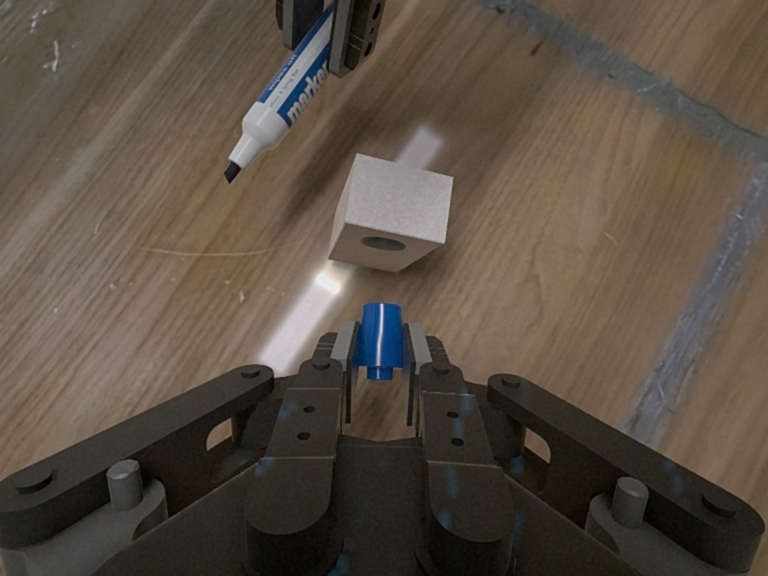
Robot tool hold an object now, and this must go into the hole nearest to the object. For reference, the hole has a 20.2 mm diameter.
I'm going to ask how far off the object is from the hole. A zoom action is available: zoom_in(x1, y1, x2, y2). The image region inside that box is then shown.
zoom_in(240, 170, 520, 450)
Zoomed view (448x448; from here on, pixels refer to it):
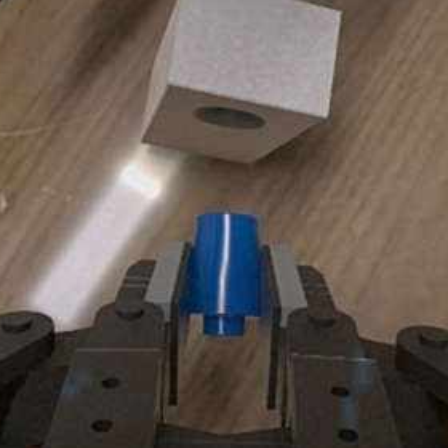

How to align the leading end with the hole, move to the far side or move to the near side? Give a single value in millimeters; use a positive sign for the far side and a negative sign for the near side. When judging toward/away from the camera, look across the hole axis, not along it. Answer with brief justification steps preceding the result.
Leading end at [227, 218], hole at [229, 118]
Gap along the axis ≈ 28.5 mm
Pushed straight in, it lands at [244, 107]
Its miss has a component of 13.5 px to the near side
Scale that way ≈ 1.03 px/mm
Offset = 13.5 / 1.03 = 13.1 mm
Answer: 13.1

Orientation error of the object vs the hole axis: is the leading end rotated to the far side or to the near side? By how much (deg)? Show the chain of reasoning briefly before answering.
If it were straight, the object would be seen about 84° from end-on
It's seen about 80° from end-on
Its tail end leans 84 - 80 = 4° to the near side, so its leading end points to the far side
Answer: far side, 4°

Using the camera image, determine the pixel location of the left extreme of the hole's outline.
[192, 112]

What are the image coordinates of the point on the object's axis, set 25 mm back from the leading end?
[223, 321]

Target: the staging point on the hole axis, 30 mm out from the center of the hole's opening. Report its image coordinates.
[212, 227]

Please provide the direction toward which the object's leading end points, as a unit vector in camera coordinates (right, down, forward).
[0.04, -0.97, 0.22]
